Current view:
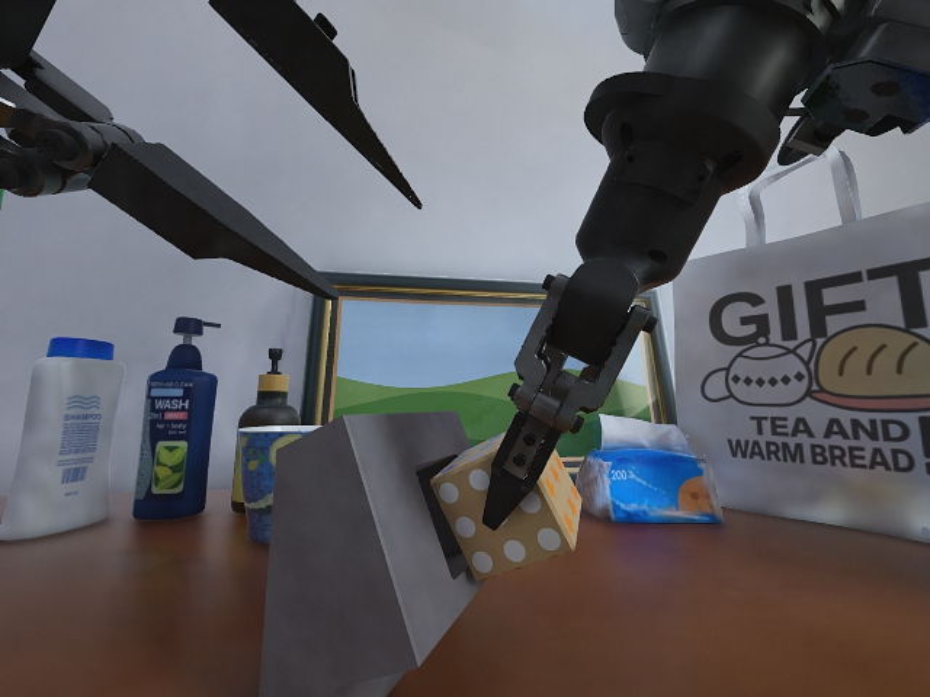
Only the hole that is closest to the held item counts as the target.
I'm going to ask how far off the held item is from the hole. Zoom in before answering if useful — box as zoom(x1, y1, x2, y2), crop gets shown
zoom(370, 400, 600, 630)
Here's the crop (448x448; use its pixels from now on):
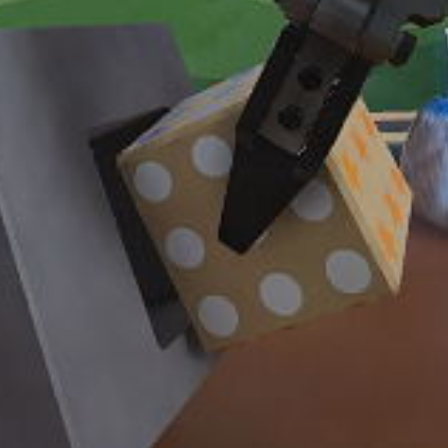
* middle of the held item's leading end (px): (191, 212)
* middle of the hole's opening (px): (165, 210)
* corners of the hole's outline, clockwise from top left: (84, 130), (169, 105), (234, 277), (161, 354)
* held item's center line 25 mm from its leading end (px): (267, 182)
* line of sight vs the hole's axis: 63°
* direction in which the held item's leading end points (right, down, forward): [-0.82, 0.47, 0.32]
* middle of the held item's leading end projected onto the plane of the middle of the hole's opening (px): (182, 216)
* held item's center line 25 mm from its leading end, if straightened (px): (269, 183)
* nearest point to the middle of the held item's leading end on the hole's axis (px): (175, 206)
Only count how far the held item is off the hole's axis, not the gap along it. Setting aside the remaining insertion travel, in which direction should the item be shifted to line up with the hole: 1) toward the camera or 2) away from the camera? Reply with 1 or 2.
1
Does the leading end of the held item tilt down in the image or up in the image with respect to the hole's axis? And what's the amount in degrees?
1° down
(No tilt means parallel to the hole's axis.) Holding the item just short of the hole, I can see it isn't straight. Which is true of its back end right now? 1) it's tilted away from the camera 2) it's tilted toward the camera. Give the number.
2
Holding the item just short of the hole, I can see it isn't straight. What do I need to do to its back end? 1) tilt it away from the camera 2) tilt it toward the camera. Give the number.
1
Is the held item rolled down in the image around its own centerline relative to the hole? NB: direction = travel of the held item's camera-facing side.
yes
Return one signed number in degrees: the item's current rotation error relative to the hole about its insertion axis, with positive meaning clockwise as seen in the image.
-10
